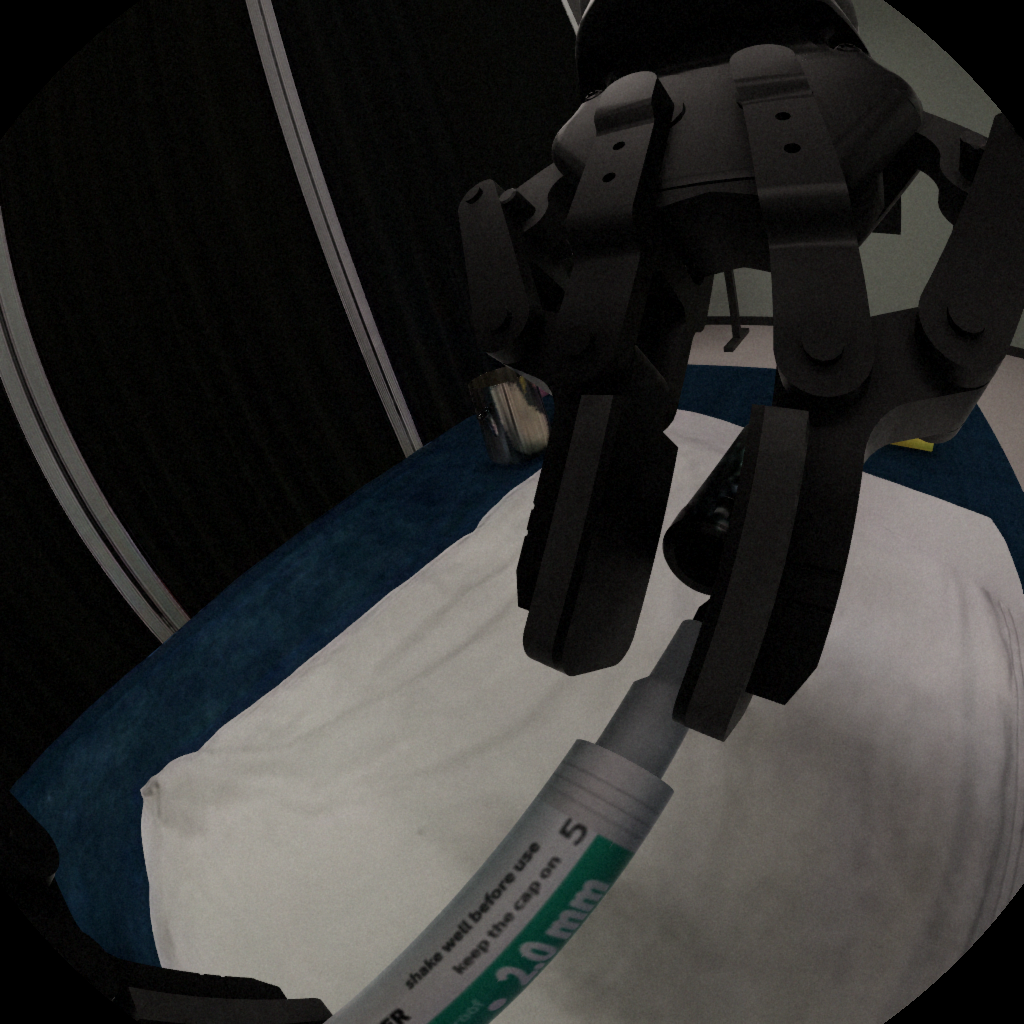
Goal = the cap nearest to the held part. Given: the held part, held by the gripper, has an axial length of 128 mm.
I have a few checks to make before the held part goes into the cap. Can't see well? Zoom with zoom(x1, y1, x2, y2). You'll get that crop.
zoom(560, 520, 860, 820)
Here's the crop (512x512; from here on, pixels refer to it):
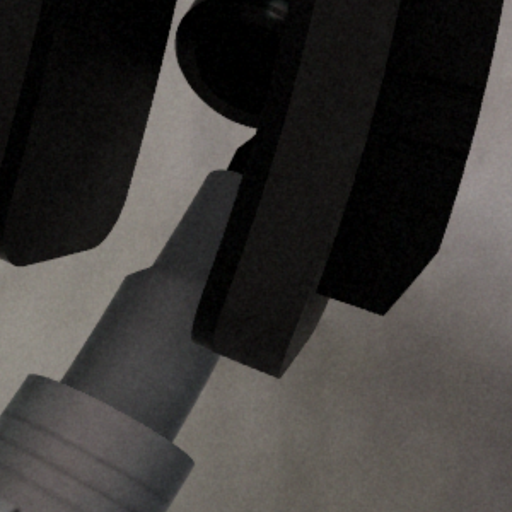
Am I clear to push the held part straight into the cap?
Not yet. Swing the held part's tail end 3° left and 8° to the near side, pivoting on its leading end. Shift the held part 4.4 mm left and 6.5 mm to the near side. Then slide it straight in.
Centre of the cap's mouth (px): (248, 69)
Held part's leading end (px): (262, 137)
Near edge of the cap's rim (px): (268, 28)
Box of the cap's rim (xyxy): [195, 20, 305, 114]
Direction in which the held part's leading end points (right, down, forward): [0.58, -0.67, 0.46]
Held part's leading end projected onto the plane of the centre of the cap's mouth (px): (266, 130)
